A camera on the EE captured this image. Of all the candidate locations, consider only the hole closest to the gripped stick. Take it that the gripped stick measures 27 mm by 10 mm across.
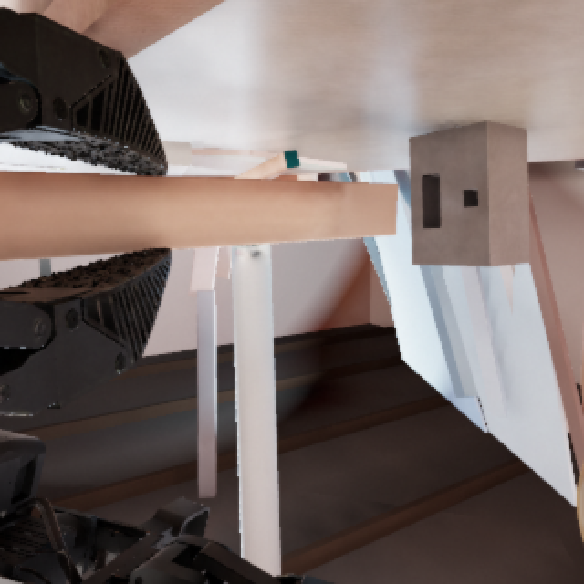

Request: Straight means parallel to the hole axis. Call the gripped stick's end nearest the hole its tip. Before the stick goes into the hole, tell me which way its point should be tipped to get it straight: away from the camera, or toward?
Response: Toward
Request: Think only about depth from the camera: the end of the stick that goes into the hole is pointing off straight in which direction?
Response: Away from the camera
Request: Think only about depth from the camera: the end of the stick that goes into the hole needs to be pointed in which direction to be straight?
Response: Toward the camera
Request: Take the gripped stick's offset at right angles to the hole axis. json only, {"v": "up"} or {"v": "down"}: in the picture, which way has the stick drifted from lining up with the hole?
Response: {"v": "down"}
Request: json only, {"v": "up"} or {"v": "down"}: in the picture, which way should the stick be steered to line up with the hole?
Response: {"v": "up"}
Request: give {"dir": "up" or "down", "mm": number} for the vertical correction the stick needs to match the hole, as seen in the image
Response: {"dir": "up", "mm": 4.6}
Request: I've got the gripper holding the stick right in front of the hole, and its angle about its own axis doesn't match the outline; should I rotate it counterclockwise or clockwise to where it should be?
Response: Rotate it 7° counterclockwise.
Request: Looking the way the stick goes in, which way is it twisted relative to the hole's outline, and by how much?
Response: Clockwise, 7°
